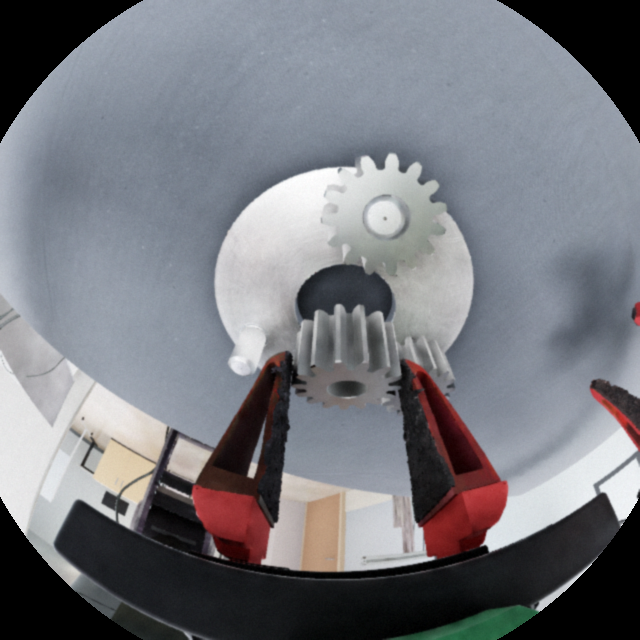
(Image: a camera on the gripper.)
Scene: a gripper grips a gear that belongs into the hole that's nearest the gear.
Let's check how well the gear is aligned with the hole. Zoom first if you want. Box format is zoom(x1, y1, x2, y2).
zoom(200, 220, 440, 460)
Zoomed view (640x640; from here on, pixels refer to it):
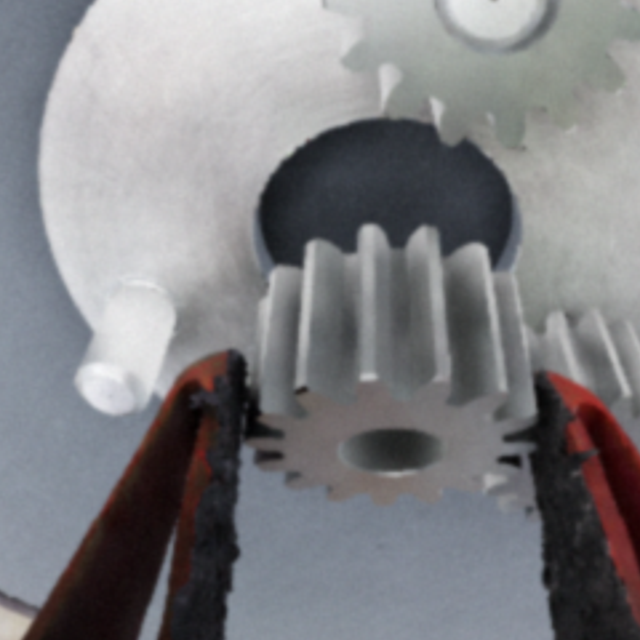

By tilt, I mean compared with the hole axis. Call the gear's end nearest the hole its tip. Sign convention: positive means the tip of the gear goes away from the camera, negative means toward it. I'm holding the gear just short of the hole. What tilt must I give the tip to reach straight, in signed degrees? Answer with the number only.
13

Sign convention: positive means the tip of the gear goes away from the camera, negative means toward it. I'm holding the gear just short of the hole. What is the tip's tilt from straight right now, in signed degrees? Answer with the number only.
-13

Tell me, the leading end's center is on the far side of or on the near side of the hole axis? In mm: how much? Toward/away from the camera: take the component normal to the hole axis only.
0.0 mm
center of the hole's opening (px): (387, 243)
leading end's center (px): (390, 313)
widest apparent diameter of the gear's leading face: 259 px
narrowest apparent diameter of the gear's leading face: 158 px
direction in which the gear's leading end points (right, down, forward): [0.05, -0.75, 0.66]
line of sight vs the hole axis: 34°
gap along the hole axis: 20.6 mm
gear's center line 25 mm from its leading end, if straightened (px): (393, 430)
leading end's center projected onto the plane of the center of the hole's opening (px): (387, 243)
